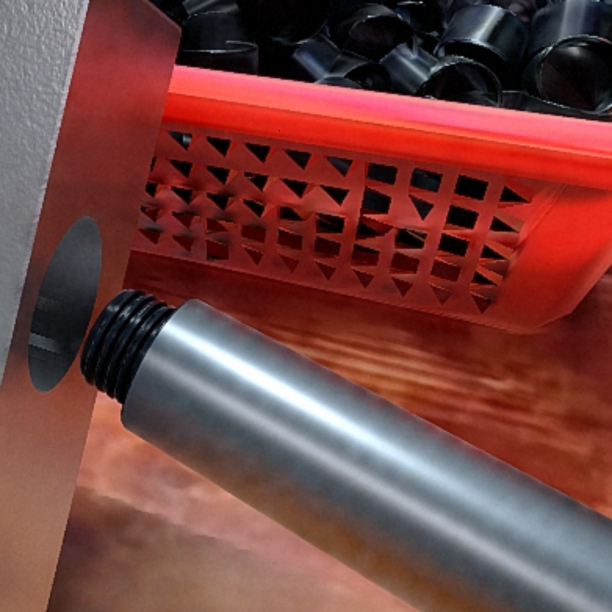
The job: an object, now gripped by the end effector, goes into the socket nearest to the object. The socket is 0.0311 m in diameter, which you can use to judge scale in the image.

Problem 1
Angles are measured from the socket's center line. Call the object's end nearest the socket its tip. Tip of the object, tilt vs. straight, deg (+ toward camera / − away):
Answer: -2°
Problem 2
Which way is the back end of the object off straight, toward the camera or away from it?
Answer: Toward the camera, by 2°.
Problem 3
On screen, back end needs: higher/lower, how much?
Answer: Higher, 13°
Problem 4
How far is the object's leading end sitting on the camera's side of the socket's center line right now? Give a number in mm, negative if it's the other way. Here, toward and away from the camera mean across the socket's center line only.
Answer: -11.4
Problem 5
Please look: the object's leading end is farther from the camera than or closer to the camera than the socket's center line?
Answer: Farther
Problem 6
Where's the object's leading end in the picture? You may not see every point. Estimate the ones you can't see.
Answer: (106, 331)
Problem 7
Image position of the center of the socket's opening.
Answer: (67, 304)
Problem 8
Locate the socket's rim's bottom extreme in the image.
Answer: (42, 392)
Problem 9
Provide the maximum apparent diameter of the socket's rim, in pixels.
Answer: 182
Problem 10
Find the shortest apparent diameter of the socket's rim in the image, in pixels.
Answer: 57
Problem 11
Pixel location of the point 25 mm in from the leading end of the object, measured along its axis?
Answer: (231, 404)
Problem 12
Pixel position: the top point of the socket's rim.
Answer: (91, 217)
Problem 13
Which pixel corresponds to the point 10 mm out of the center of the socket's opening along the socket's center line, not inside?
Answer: (122, 320)
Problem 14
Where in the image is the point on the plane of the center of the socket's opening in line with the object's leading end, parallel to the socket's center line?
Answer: (82, 324)
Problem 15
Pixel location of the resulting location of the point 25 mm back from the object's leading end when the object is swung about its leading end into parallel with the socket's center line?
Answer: (244, 372)
